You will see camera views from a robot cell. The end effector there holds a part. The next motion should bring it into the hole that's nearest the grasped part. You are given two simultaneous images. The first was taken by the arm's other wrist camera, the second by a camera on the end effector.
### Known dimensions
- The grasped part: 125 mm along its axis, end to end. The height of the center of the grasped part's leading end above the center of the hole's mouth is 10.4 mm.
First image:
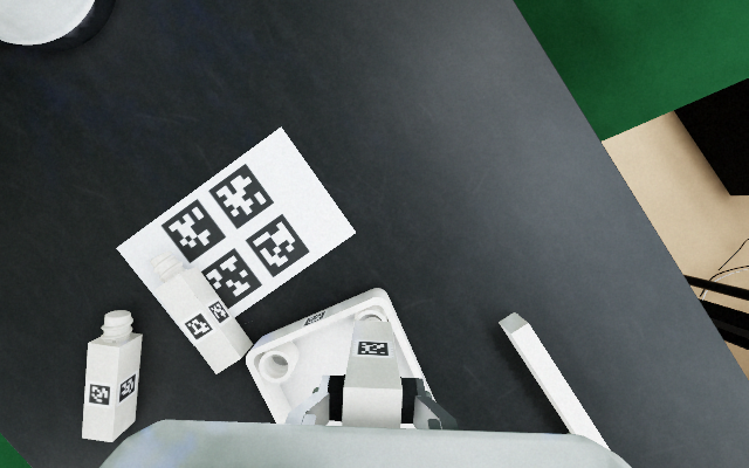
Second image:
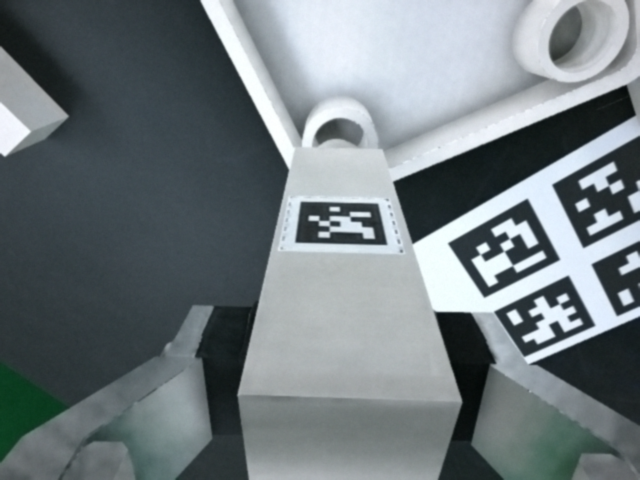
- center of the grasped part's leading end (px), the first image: (372, 327)
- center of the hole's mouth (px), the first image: (370, 326)
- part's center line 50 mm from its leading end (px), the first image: (372, 351)
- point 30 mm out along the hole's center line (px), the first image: (370, 340)
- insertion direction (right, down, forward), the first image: [0.00, -0.11, 0.99]
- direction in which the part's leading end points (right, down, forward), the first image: [0.00, -0.06, 1.00]
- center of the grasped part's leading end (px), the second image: (336, 162)
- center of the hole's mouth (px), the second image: (340, 146)
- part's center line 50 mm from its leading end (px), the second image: (337, 220)
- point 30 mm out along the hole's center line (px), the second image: (341, 170)
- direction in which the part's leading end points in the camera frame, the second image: [0.02, -0.53, 0.85]
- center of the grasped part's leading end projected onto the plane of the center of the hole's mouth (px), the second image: (335, 154)
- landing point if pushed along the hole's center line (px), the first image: (372, 323)
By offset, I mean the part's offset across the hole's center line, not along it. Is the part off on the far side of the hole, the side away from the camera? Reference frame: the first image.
No
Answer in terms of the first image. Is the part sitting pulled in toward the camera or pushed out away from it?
Pulled in toward the camera, 3.3 mm.
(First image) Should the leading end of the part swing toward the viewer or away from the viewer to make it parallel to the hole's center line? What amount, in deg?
toward, 3 deg
